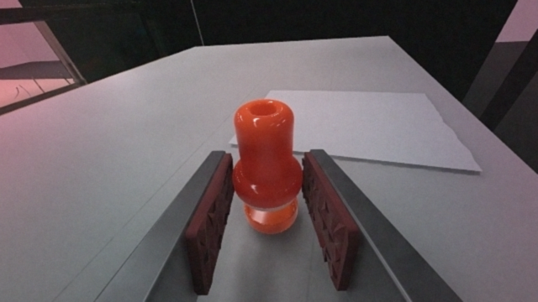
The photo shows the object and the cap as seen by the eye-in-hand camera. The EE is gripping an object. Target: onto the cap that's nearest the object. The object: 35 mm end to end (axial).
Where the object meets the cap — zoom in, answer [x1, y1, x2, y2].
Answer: [180, 30, 430, 280]
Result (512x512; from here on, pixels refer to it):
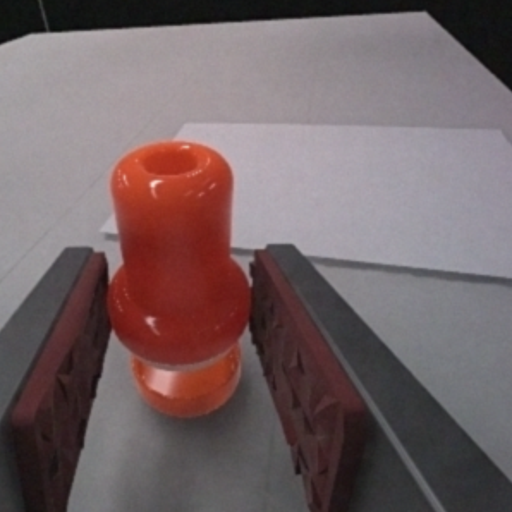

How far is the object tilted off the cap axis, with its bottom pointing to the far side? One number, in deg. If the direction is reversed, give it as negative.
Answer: 2

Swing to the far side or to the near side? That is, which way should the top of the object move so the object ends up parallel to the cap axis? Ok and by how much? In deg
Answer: far side, 2 deg

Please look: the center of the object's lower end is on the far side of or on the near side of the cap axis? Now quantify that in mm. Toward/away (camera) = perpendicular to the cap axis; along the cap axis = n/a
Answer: near side, 5.7 mm

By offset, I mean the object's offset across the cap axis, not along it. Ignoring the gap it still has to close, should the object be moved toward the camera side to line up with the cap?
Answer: No

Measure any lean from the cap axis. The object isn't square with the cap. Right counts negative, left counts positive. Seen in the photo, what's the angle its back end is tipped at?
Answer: -3°
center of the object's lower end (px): (181, 325)
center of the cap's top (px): (185, 350)
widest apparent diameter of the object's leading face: 113 px
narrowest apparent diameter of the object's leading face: 88 px
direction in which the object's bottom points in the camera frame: [0.04, 0.78, 0.63]
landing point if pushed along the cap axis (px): (187, 371)
